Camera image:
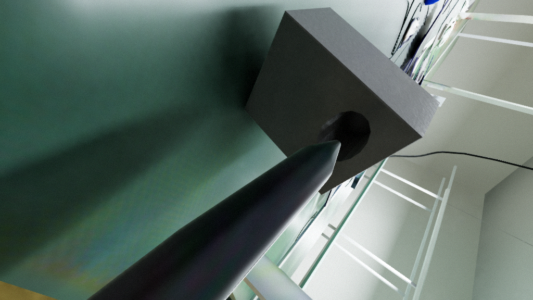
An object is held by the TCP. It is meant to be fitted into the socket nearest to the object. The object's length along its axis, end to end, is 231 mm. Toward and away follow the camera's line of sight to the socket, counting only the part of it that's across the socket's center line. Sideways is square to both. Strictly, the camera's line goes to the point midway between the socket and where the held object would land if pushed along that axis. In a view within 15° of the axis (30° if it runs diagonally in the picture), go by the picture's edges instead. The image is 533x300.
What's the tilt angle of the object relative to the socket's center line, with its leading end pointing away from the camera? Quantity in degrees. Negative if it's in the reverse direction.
-11
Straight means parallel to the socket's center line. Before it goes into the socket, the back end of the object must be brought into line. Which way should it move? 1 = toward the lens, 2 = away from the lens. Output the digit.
1
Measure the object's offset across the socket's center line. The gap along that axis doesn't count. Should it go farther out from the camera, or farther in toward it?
Farther out from the camera, 4.5 mm.
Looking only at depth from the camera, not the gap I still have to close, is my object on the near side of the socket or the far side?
It's on the near side.
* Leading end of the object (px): (335, 144)
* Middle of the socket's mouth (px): (340, 138)
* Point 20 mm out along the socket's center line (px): (323, 154)
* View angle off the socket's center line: 36°
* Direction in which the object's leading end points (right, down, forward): [0.73, -0.53, 0.43]
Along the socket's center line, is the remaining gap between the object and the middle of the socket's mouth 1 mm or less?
No
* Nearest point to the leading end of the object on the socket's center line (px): (329, 148)
